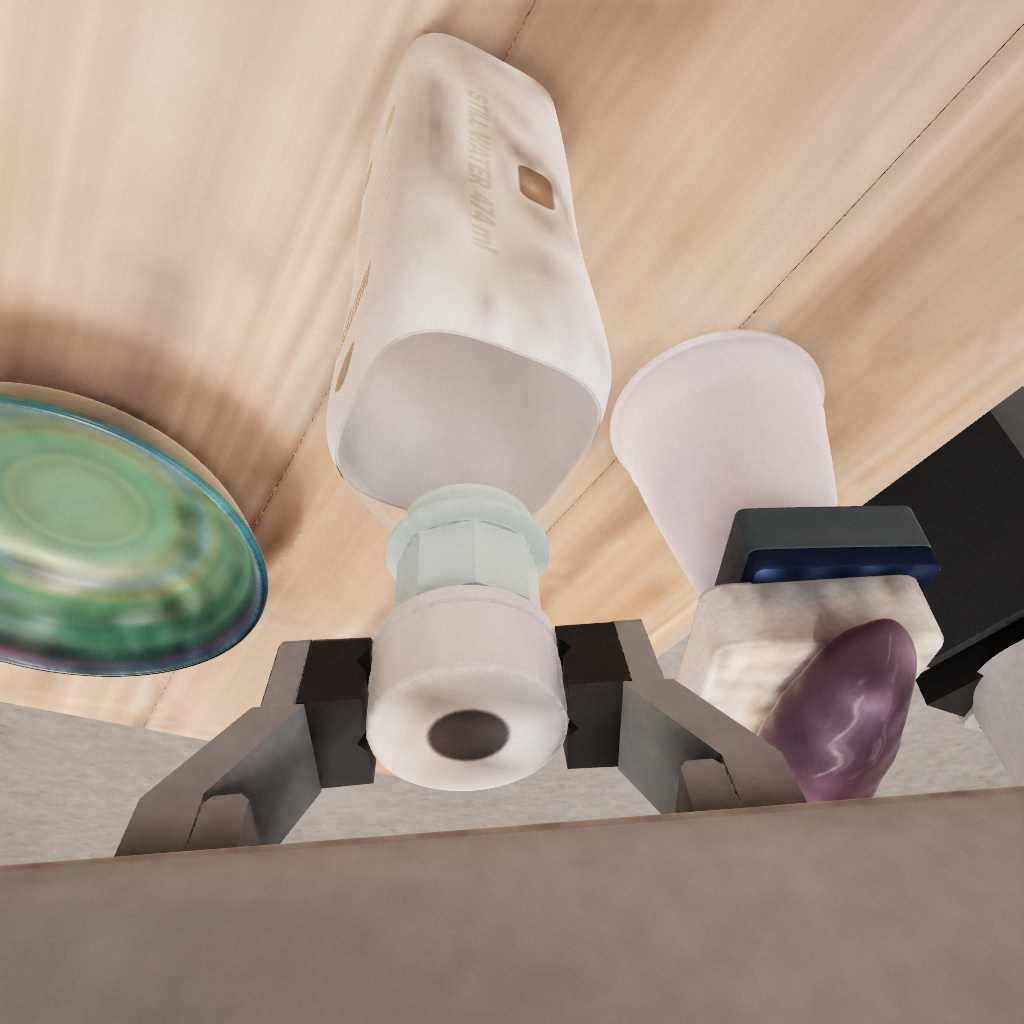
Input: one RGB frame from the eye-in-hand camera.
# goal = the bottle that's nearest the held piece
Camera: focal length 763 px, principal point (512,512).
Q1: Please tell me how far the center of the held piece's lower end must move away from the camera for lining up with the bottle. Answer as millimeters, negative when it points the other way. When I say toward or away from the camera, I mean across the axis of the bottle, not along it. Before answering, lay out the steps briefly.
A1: Leading end at (465,650), bottle at (468,626)
Gap along the axis ≈ 5.1 mm
Pushed straight on, it lands at (465,625)
Its miss has a component of 1.2 px closer to the camera
Scale that way ≈ 3.17 px/mm
Offset = 1.2 / 3.17 = 0.4 mm
Answer: 0.4
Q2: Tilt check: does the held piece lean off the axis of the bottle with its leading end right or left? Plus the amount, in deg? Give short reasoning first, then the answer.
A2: Leading end at (465,650)
10 mm back along its center line: (467,697)
If it were straight, that would be at (465,703)
The difference has a component of 1.4 px right
At about 6.19 px/mm, that's 1.4 / 6.19 = 0.2 mm
Its rear end leans asin(0.2 / 10) = 1° that way, so its leading end points left
Answer: Left, 1 deg
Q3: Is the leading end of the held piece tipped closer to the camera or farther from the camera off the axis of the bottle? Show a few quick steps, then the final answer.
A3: Leading end at (465,650)
10 mm back along its center line: (467,697)
If it were straight, that would be at (465,703)
The difference has a component of 5.4 px closer to the camera
At about 3.0 px/mm, that's 5.4 / 3.0 = 1.8 mm
Its rear end leans asin(1.8 / 10) = 10° that way, so its leading end points farther from the camera
Answer: Farther
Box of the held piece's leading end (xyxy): [371, 582, 556, 709]
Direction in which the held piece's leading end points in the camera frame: [-0.08, -0.61, 0.79]
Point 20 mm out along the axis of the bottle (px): (470,732)
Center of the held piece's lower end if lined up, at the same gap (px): (469,651)
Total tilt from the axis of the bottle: 10 deg
